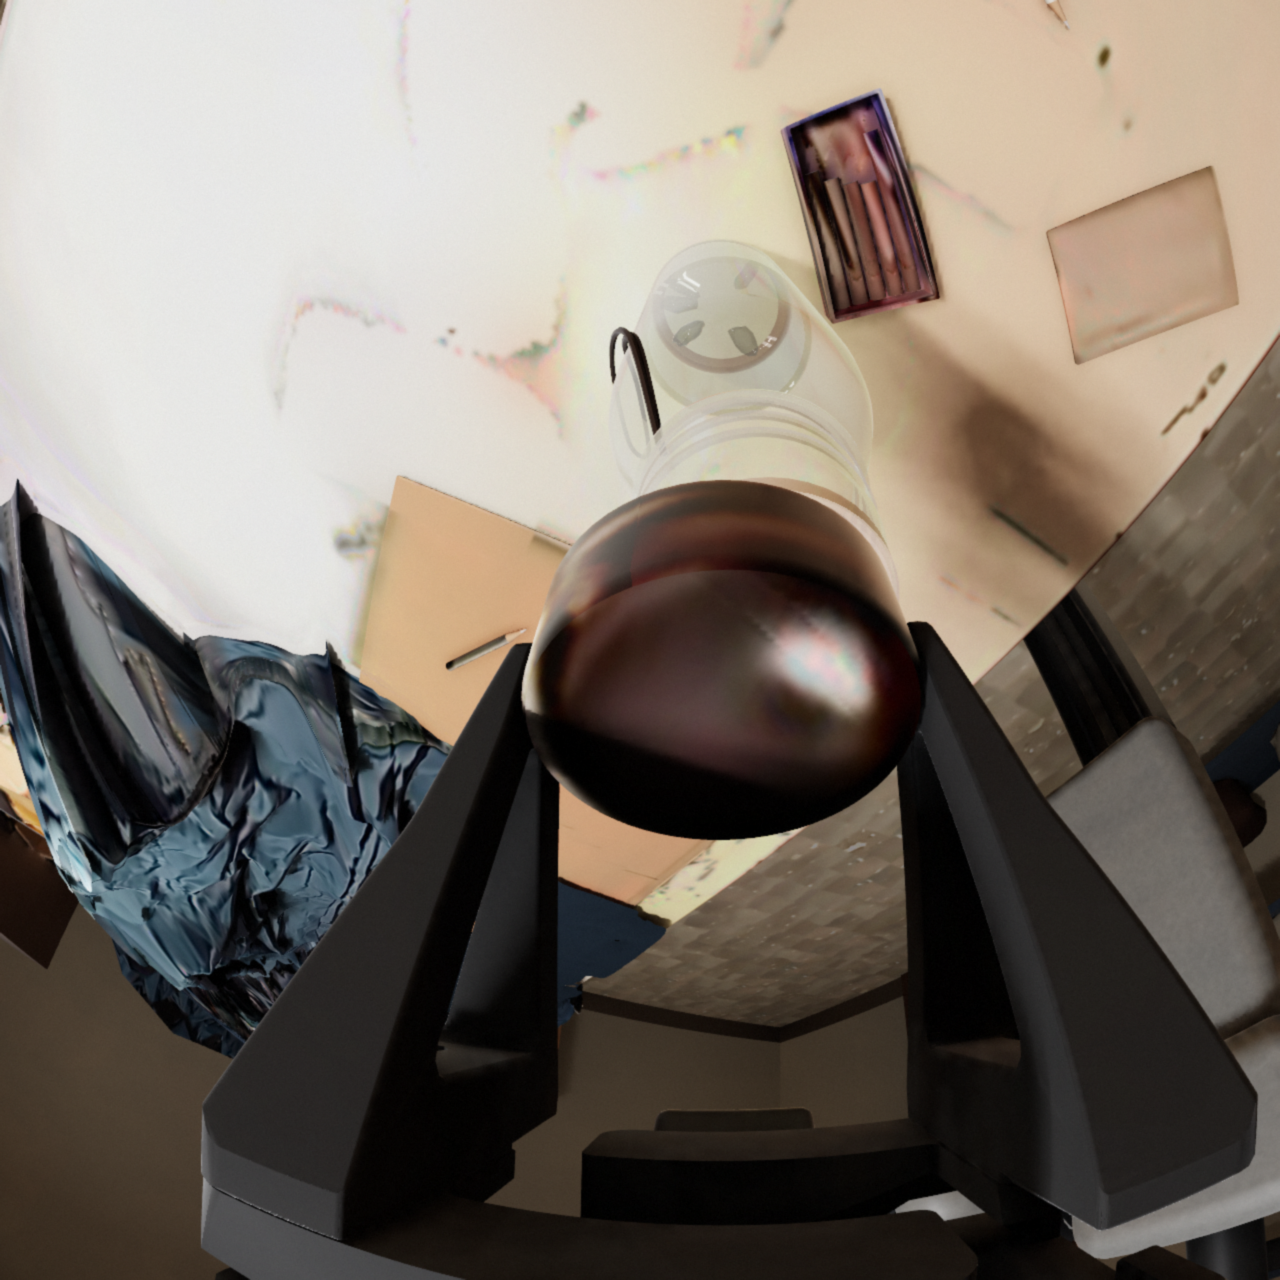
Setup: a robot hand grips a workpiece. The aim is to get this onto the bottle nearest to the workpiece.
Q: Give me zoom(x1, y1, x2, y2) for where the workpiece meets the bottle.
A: zoom(300, 170, 1020, 890)
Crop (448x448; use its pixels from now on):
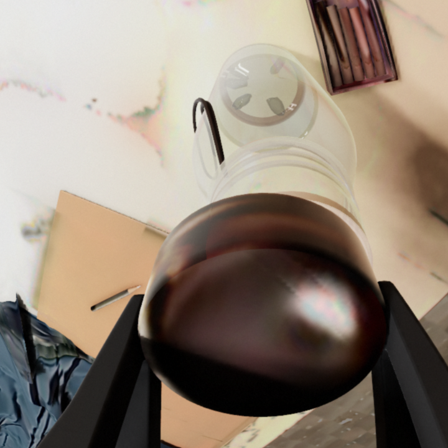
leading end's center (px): (261, 290)
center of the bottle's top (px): (289, 276)
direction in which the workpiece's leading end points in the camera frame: [0.07, -0.65, 0.75]
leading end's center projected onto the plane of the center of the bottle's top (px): (261, 266)
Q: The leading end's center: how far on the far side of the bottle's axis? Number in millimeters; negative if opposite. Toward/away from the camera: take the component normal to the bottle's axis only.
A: -4
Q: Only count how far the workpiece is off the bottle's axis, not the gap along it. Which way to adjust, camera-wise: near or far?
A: Far.
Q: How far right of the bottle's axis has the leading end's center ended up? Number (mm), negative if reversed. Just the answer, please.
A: -7
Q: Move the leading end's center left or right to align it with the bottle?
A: right
